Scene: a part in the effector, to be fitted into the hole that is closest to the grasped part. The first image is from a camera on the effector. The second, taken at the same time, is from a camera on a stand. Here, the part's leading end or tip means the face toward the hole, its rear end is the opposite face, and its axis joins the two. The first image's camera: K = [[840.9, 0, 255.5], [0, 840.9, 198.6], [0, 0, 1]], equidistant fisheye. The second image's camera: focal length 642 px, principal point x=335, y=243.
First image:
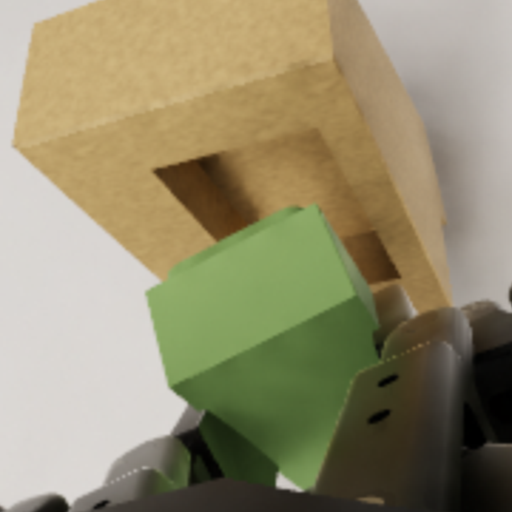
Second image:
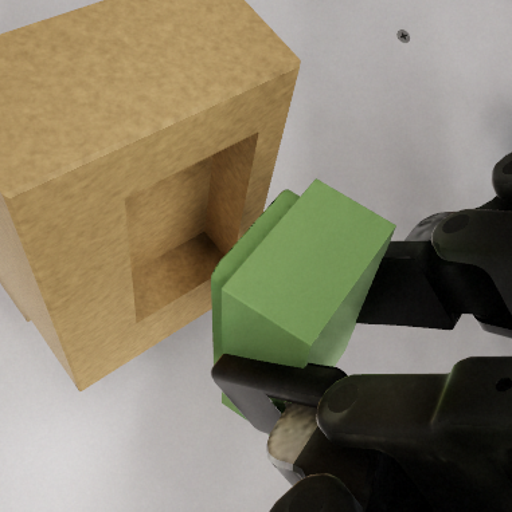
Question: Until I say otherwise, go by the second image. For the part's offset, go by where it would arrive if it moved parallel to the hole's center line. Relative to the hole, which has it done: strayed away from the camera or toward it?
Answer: toward
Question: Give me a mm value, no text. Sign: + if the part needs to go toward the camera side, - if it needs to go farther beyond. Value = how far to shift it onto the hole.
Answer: -4.5
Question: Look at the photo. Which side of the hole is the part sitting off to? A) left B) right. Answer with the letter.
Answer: B
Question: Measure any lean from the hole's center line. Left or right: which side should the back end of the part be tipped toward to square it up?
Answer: Left
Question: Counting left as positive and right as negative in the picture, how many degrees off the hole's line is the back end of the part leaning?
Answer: -18°
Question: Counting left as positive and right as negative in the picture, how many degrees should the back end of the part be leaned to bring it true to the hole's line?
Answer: 18°
